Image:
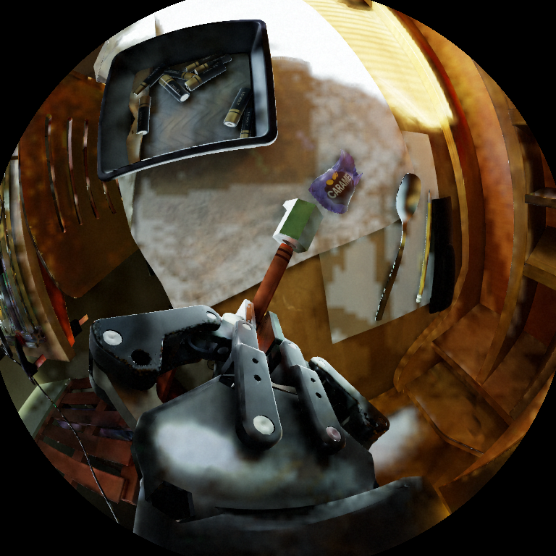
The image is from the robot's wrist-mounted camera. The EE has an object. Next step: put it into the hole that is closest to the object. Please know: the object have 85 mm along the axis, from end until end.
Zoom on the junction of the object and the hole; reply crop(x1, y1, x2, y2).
crop(230, 210, 330, 310)
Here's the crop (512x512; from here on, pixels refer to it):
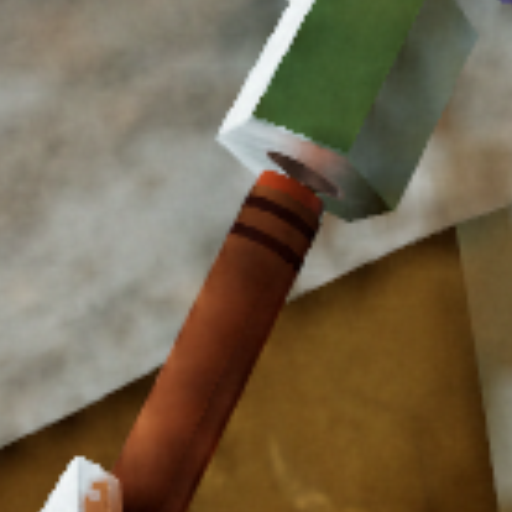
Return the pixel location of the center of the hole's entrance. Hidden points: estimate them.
(303, 173)
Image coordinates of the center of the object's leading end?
(295, 187)
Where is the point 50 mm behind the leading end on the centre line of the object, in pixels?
(152, 486)
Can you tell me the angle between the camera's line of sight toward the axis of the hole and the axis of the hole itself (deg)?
71°
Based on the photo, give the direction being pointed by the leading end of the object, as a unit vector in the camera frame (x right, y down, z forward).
[0.42, -0.88, 0.22]
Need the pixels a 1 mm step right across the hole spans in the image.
6.6
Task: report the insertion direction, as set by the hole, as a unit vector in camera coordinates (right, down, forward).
[0.44, -0.88, 0.16]
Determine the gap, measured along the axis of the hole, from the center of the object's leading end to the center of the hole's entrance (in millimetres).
2.1 mm
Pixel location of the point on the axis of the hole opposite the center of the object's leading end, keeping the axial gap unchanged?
(297, 185)
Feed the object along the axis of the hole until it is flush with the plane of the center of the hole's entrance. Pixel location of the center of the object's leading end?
(301, 176)
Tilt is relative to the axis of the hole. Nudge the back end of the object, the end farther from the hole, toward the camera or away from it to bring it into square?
Away from it
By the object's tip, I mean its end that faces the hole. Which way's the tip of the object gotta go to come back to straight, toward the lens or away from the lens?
Toward
